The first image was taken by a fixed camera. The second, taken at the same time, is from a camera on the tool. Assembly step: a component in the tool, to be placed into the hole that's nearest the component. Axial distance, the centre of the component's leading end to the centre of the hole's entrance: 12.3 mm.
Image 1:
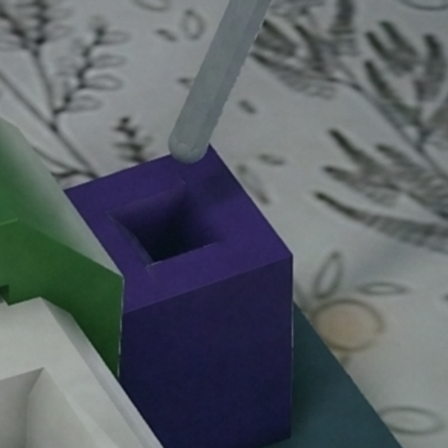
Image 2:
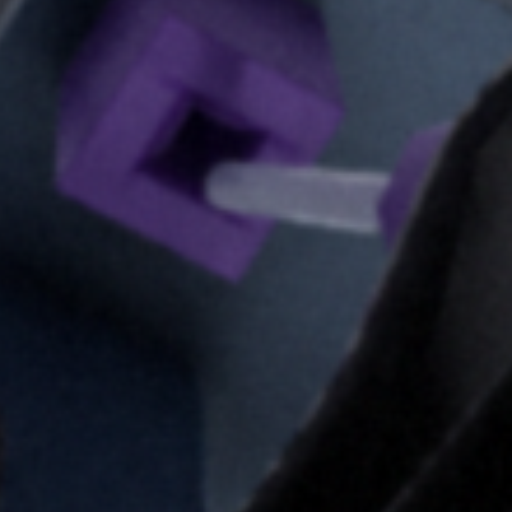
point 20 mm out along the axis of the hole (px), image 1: [164, 114]
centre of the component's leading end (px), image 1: [180, 159]
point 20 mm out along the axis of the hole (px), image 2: [208, 221]
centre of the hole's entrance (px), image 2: [202, 149]
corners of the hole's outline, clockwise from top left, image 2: [186, 90], [265, 133], [217, 208], [138, 166]
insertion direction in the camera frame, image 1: [0.04, 0.71, 0.70]
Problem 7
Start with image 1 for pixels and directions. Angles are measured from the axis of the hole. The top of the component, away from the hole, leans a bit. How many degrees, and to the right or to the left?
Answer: 21.5° to the right
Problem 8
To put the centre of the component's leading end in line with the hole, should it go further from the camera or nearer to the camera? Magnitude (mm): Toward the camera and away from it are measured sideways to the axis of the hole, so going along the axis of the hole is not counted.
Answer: further, 0.3 mm
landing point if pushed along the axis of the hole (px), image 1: [181, 226]
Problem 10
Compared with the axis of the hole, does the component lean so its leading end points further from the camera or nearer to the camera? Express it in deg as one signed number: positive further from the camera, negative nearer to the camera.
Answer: -12.1
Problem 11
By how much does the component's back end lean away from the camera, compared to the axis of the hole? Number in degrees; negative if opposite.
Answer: 12.1
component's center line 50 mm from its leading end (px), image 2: [349, 200]
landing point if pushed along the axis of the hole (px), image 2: [218, 142]
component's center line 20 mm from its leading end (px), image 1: [235, 36]
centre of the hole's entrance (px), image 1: [165, 225]
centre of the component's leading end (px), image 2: [222, 184]
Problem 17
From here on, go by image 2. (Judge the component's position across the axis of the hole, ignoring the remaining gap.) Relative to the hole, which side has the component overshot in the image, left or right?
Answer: Right
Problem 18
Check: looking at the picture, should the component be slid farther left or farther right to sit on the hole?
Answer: Farther left
